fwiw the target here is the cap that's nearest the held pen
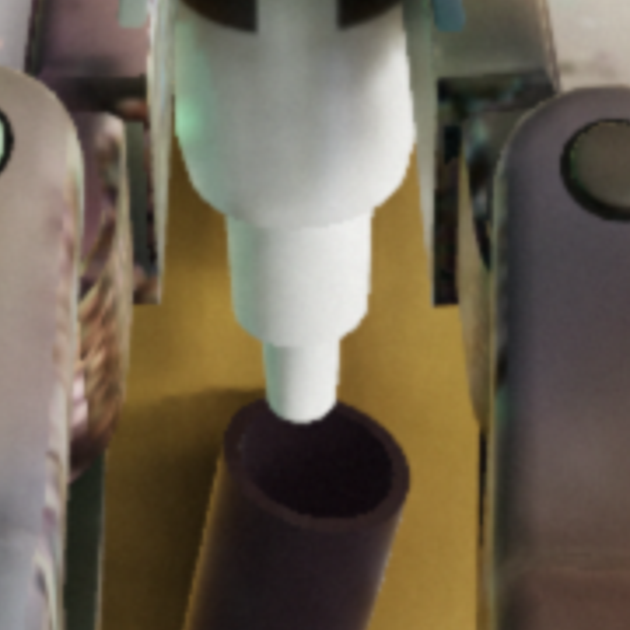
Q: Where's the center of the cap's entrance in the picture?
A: (316, 459)

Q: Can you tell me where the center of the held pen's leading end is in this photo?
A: (301, 396)

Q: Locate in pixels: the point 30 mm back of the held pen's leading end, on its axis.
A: (296, 37)

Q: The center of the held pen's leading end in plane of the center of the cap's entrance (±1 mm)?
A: no

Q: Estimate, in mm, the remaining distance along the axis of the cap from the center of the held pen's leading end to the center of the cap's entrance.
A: 5.8 mm

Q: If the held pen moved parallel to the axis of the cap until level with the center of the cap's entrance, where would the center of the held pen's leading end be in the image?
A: (284, 464)

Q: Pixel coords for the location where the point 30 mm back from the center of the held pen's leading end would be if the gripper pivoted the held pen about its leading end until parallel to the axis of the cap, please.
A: (392, 30)

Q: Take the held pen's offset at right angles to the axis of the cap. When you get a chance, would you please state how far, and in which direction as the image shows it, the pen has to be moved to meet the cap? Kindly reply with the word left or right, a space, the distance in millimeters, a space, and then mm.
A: right 2.2 mm

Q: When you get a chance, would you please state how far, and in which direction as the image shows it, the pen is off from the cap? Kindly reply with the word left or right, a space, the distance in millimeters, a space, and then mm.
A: left 2.2 mm

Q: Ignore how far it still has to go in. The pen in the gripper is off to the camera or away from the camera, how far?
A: To the camera, 1.5 mm.

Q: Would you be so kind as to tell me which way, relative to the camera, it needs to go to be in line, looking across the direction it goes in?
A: Away from the camera

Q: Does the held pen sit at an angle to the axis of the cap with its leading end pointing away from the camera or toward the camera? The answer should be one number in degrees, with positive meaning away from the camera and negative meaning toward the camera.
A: 6

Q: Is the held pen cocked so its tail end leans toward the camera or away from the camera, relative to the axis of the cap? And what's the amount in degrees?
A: toward, 6°

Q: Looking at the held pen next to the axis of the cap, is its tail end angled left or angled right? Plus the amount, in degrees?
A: left, 12°

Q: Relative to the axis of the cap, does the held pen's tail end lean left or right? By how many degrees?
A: left, 12°
